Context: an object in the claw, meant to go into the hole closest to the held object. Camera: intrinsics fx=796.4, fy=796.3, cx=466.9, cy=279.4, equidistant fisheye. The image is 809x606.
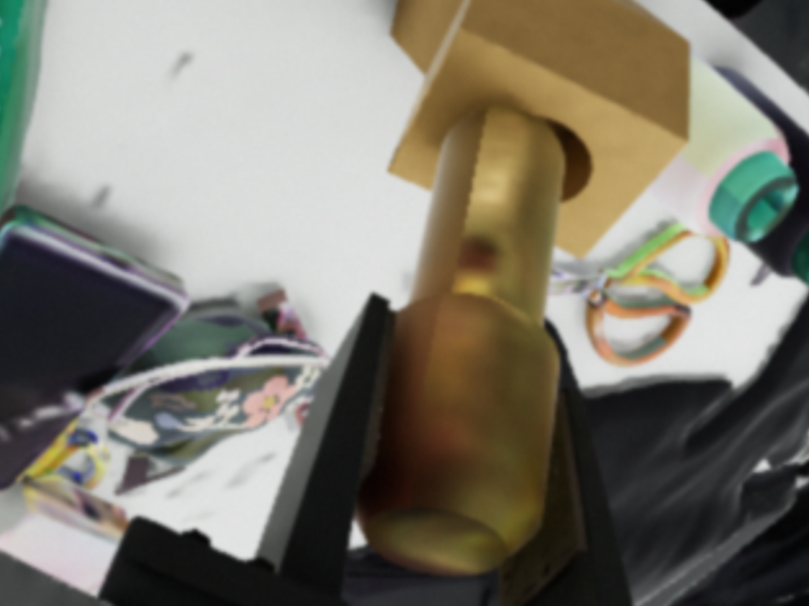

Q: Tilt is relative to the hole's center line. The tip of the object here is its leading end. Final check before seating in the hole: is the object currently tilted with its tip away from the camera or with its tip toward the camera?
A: It is tilted with its tip 9.0° away from the camera.

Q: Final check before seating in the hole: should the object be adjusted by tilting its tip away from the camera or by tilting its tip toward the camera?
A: It should be adjusted by tilting its tip 9.0° toward the camera.

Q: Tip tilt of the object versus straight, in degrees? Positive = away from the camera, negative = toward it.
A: +9.0°

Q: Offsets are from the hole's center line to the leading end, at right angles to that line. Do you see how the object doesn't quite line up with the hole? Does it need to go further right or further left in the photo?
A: It needs to go further right.

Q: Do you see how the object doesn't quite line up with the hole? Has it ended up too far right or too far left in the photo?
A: It's ended up too far left.

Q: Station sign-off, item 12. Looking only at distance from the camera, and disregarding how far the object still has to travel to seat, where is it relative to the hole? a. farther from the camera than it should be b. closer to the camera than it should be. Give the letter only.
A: b

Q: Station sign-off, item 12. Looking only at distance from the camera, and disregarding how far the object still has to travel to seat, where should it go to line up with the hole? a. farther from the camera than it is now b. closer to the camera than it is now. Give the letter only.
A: a

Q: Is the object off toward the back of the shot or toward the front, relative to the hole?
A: Toward the front

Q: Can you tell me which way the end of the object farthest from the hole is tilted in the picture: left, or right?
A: Right

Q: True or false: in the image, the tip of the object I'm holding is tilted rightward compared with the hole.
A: False

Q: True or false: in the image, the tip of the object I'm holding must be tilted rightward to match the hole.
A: True
